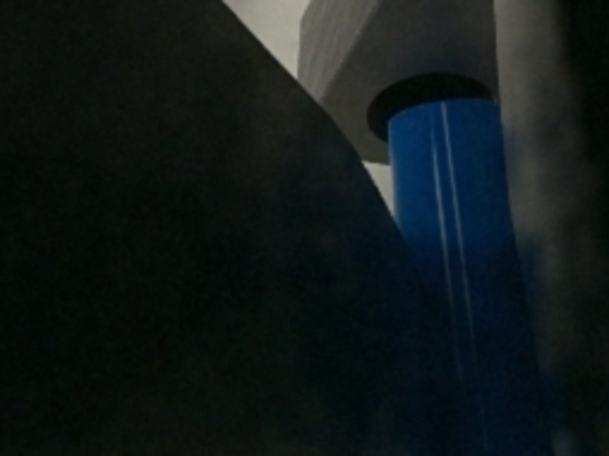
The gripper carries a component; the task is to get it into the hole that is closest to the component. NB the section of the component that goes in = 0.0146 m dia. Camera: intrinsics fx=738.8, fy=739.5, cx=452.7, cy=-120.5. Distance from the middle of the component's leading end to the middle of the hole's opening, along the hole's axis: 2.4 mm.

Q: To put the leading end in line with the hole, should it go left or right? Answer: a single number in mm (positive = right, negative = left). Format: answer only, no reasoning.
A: -1.6
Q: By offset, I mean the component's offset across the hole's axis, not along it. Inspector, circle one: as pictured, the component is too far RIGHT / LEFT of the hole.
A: Right
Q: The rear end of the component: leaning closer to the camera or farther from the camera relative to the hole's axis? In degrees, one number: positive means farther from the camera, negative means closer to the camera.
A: 18
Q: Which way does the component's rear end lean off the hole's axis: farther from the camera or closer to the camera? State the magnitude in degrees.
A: farther, 18 degrees
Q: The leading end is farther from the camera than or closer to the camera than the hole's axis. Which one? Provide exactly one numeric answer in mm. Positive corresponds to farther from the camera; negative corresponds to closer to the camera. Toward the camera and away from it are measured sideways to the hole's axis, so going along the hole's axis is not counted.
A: -2.8
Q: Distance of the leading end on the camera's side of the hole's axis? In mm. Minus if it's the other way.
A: 2.8
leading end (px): (444, 115)
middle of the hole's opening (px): (431, 113)
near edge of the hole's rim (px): (427, 73)
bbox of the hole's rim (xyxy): [366, 72, 496, 150]
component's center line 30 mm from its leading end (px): (475, 410)
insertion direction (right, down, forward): [-0.11, -0.61, 0.78]
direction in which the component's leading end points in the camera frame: [-0.11, -0.83, 0.55]
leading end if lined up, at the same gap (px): (433, 130)
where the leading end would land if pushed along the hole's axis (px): (442, 99)
